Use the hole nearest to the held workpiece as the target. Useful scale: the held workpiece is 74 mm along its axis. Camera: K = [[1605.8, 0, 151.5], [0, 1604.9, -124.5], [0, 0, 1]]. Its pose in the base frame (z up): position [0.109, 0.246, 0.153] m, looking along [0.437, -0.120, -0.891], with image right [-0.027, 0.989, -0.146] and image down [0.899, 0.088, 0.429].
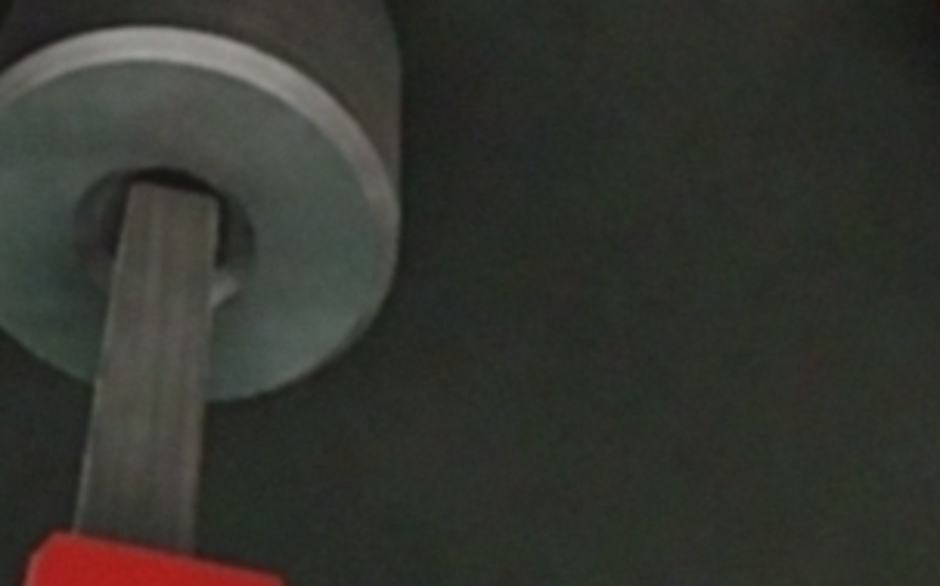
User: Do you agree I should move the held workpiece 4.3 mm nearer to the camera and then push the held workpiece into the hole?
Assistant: Not yet. That move goes the wrong way. Swing the held workpiece's back end 3.4° to the left and 2.4° further from the camera, pivoting on its leading end. Move the held workpiece 4.3 mm further from the camera. Then slide it straight in.
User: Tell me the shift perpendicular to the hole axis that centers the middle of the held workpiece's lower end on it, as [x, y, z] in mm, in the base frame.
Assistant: [4.2, -0.8, 0.0]
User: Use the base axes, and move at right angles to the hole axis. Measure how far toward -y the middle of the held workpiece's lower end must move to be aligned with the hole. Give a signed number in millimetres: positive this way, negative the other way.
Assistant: +0.8
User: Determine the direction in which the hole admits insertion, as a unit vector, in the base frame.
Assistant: [0.00, 0.00, -1.00]
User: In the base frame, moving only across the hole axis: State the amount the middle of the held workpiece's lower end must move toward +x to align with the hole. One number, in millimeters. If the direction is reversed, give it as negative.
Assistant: +4.2
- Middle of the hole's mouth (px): (162, 239)
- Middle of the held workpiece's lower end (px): (168, 220)
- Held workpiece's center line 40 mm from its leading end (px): (127, 567)
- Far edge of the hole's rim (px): (148, 305)
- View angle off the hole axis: 39.2°
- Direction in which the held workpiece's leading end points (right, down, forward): [0.08, -0.40, 0.91]
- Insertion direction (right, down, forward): [0.15, -0.43, 0.89]
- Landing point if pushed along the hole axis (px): (172, 204)
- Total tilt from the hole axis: 4.2°
